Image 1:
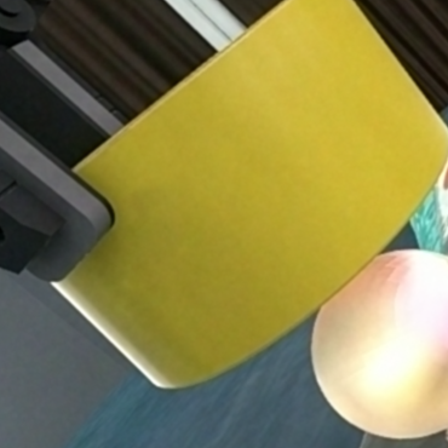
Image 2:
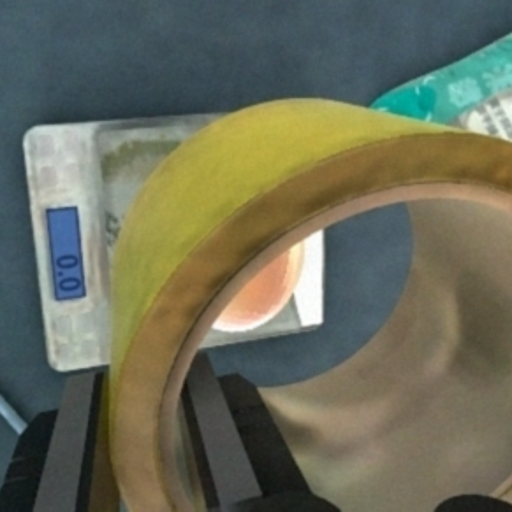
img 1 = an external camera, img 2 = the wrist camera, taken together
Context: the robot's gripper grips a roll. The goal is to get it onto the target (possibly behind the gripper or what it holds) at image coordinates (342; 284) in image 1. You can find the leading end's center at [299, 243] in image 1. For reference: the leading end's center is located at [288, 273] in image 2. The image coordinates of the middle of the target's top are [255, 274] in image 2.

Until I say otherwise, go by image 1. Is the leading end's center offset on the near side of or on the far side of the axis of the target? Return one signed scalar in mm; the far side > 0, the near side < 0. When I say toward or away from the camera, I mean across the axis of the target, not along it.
7.2

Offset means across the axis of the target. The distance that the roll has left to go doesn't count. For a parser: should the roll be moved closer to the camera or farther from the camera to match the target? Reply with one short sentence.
It should be moved closer to the camera.

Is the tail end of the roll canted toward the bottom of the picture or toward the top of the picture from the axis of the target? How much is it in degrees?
up, 7 degrees

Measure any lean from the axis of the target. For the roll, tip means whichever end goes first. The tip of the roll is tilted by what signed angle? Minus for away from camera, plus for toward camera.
-6°

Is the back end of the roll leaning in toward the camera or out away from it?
toward
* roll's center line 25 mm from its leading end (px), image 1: [239, 174]
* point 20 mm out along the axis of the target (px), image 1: [287, 234]
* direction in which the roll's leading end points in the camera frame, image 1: [0.60, 0.75, 0.29]
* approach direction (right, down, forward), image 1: [0.71, 0.67, 0.20]
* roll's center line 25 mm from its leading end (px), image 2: [326, 322]
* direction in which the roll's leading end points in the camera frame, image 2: [-0.20, -0.31, 0.93]
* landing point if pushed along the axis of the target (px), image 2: [271, 259]
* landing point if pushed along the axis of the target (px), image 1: [339, 279]
